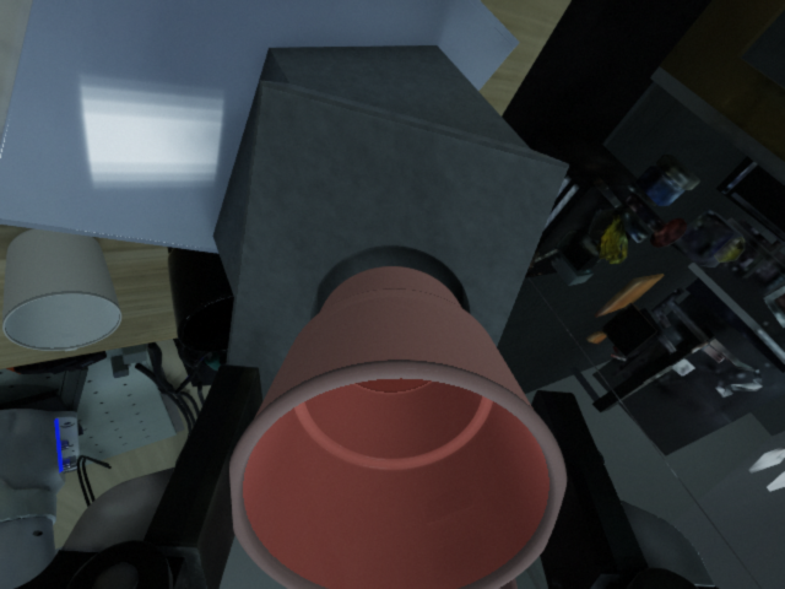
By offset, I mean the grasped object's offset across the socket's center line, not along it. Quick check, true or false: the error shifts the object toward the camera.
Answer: False
